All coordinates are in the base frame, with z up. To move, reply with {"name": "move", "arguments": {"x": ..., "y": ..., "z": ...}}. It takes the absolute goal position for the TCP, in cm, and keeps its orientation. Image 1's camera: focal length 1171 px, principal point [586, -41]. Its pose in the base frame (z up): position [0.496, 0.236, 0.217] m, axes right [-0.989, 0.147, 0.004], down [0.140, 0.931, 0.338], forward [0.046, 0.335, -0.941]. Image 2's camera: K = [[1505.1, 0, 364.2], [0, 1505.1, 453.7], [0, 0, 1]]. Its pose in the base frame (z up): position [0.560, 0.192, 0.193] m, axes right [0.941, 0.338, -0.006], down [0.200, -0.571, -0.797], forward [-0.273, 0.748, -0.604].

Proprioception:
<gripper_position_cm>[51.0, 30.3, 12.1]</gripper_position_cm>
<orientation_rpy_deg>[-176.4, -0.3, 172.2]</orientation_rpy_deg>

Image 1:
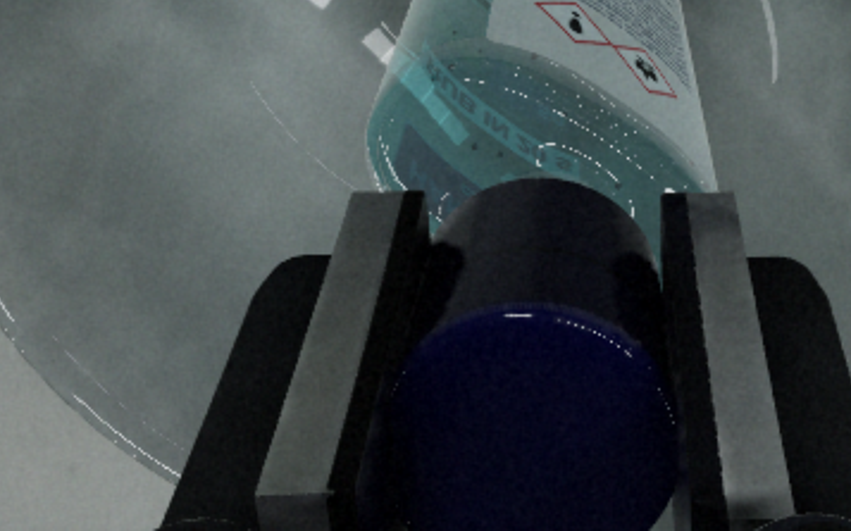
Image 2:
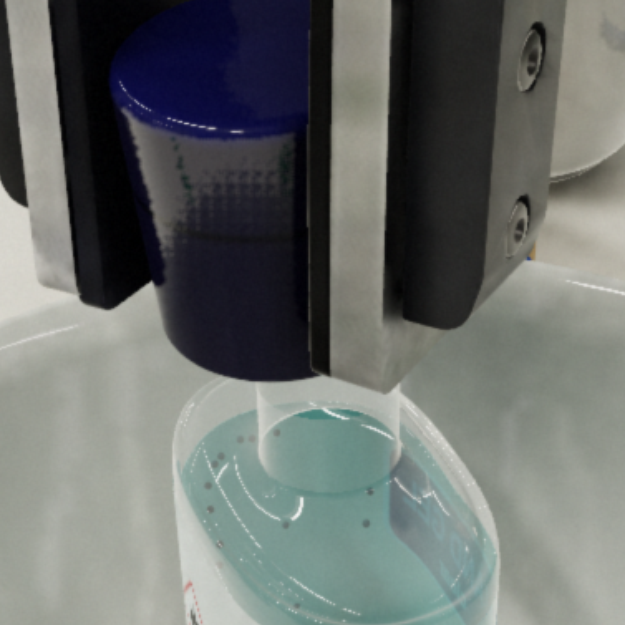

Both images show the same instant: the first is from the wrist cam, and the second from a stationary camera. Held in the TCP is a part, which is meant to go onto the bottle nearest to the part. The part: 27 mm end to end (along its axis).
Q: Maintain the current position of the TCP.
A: {"name": "move", "arguments": {"x": 51.0, "y": 30.3, "z": 12.1}}
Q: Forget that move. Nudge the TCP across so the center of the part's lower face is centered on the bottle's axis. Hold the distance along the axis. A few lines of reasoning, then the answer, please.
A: Now at [51.0, 30.3, 12.1]
Move by [0.1, 0.7, 0.0]
x: 51.0 + 0.1 = 51.1
y: 30.3 + 0.7 = 31.0
z: 12.1 + 0.0 = 12.1
Final answer: {"name": "move", "arguments": {"x": 51.1, "y": 31.0, "z": 12.1}}
